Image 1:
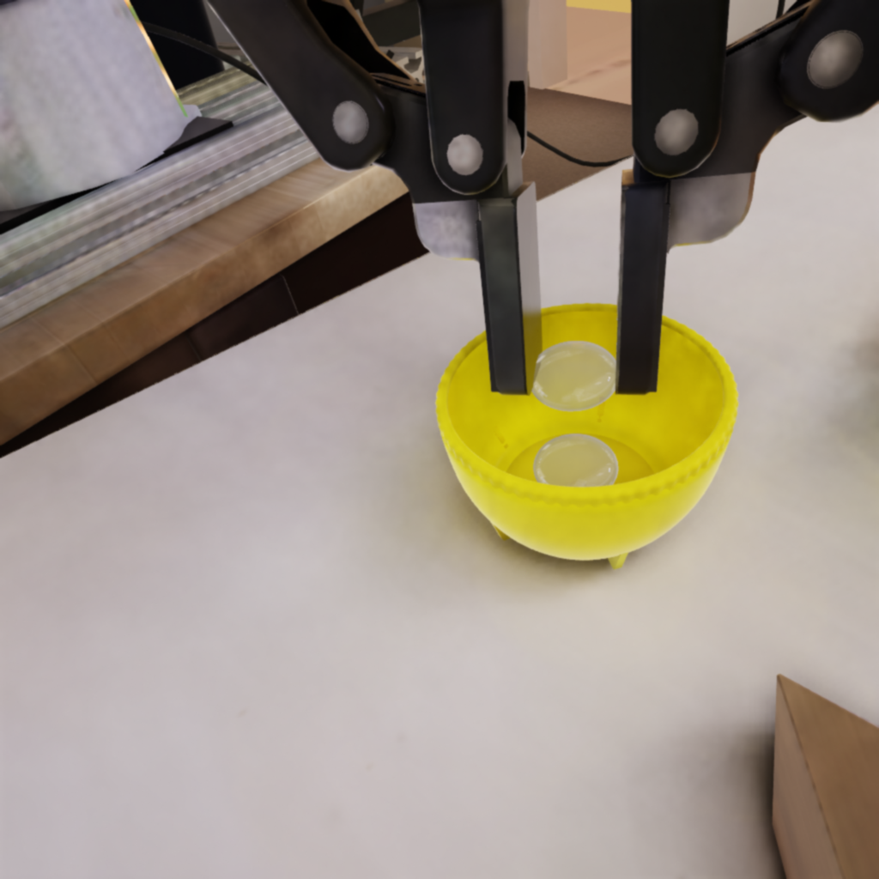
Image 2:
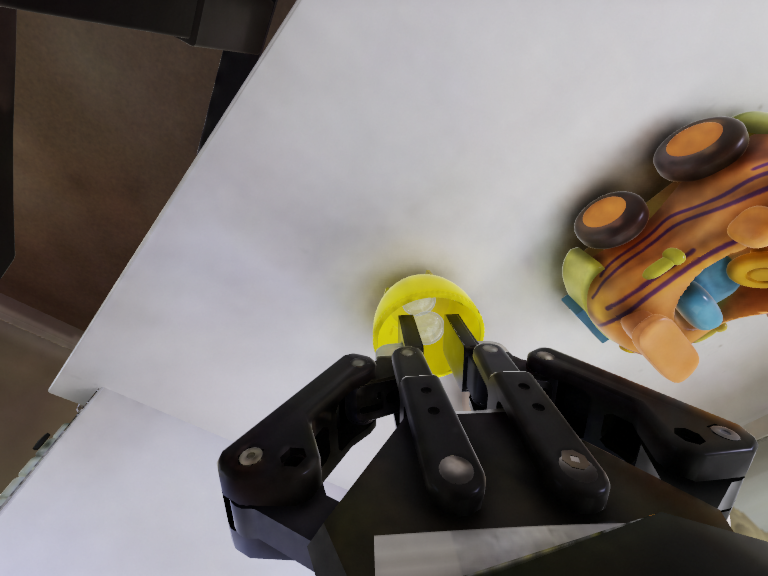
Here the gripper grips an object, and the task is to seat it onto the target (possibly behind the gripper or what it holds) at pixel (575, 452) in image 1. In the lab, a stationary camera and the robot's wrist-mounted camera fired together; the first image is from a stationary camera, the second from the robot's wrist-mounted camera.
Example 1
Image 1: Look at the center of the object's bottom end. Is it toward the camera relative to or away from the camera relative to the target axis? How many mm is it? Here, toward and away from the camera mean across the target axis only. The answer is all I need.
away, 2 mm
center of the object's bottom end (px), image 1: (573, 384)
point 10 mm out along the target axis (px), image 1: (574, 421)
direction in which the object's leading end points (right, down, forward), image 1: [0.17, 0.71, 0.68]
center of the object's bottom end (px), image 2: (425, 325)
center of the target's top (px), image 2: (420, 306)
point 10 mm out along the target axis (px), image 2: (422, 316)
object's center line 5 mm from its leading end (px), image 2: (427, 331)
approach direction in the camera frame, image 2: [-0.07, -0.53, 0.84]
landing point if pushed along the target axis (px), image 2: (419, 303)
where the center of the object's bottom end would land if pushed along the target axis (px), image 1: (573, 447)
